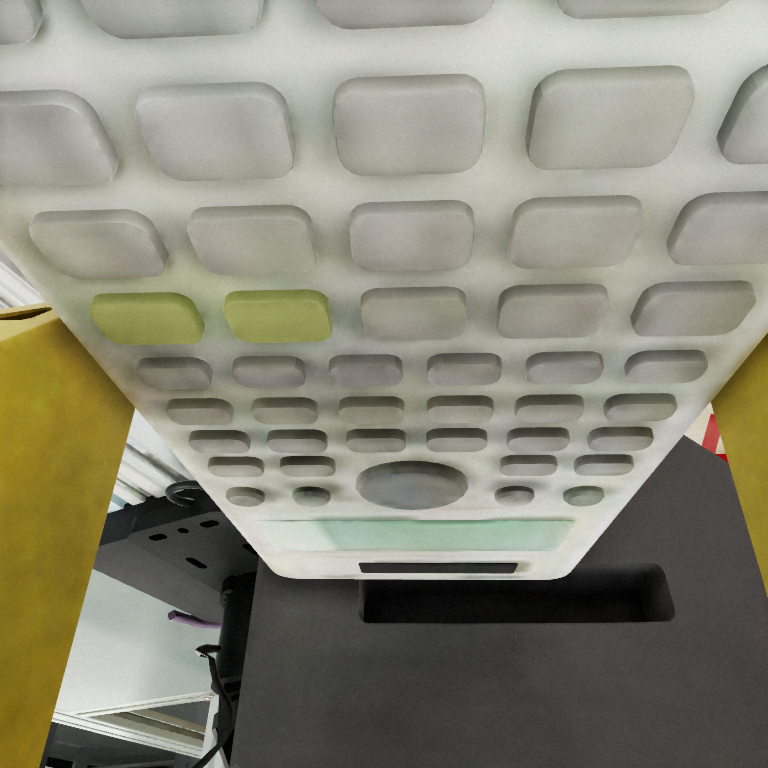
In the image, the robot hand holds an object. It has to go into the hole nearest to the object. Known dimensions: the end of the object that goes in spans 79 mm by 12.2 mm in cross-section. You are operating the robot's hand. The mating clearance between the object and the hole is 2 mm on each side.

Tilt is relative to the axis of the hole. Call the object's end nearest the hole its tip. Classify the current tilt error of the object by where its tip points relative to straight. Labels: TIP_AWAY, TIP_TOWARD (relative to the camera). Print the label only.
TIP_AWAY

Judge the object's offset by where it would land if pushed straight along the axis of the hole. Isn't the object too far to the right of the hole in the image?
No

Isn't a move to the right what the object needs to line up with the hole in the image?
Yes

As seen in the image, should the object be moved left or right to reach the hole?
Right

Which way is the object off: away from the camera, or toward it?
away

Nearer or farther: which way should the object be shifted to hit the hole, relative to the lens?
Nearer

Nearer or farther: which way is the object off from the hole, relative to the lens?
Farther
